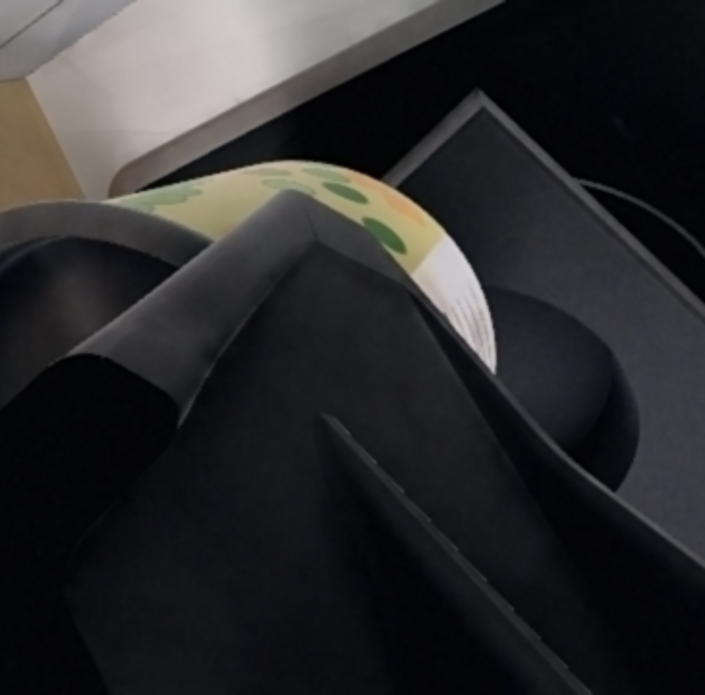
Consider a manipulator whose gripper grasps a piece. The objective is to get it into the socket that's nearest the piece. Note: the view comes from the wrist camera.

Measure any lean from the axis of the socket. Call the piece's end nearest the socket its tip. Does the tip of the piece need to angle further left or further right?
Further left
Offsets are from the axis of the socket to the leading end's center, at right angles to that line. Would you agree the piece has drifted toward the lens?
Yes
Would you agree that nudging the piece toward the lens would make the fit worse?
Yes
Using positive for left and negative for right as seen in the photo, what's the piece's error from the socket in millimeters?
+31.4 mm
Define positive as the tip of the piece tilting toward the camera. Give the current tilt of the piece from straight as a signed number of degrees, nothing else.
-4
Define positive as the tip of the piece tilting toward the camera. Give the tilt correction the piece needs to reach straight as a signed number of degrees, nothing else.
4
